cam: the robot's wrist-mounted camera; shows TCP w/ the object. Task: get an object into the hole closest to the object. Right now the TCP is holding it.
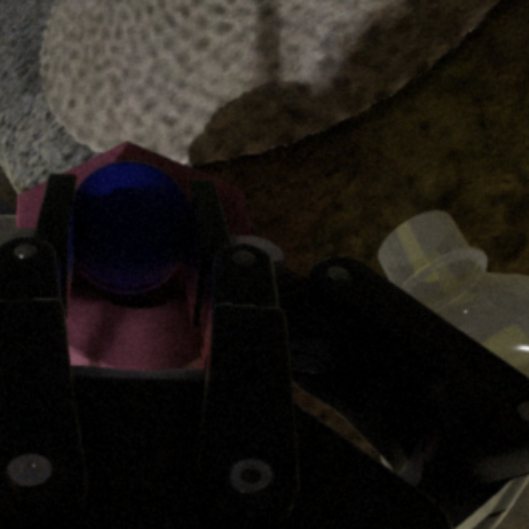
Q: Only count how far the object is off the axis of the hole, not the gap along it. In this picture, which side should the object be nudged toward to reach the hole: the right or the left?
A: It should be nudged toward the right.

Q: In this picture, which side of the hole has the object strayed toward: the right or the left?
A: It has strayed toward the left.

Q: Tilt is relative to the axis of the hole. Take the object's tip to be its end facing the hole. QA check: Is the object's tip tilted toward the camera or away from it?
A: The tip is tilted 2° away from the camera.

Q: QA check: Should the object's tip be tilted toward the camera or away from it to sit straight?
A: The tip should be tilted 2° toward the camera.
